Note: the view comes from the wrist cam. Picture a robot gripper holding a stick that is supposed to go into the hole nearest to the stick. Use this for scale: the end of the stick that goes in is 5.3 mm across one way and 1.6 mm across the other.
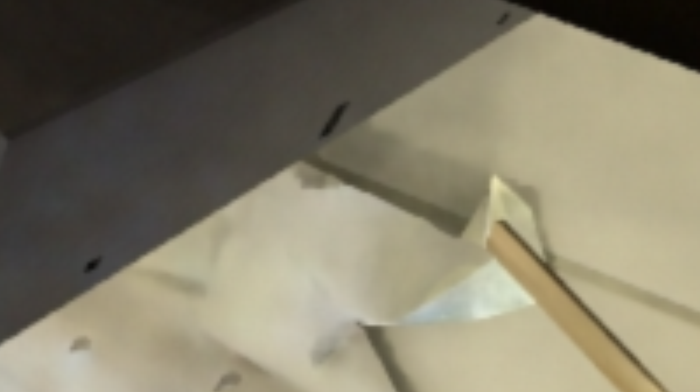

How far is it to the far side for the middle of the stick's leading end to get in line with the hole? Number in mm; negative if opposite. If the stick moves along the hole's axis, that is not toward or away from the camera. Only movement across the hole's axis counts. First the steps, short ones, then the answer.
Leading end at (492,232), hole at (334,120)
Gap along the axis ≈ 26.3 mm
Pushed straight in, it lands at (348,95)
Its miss has a component of 6.8 px to the near side
Scale that way ≈ 1.9 px/mm
Offset = 6.8 / 1.9 = 3.6 mm
Final answer: 3.6
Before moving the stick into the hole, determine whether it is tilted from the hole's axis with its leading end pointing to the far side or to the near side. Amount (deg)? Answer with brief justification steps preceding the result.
If it were straight, the stick would be seen about 83° from end-on
It's seen about 65° from end-on
Its rear end leans 83 - 65 = 18° to the near side, so its leading end points to the far side
Final answer: far side, 18°
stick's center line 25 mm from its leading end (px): (620,364)
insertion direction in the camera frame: [-0.73, -0.68, 0.09]
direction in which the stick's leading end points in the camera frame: [-0.65, -0.65, 0.40]
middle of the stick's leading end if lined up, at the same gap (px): (475,254)
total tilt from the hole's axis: 18°
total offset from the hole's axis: 5.1 mm
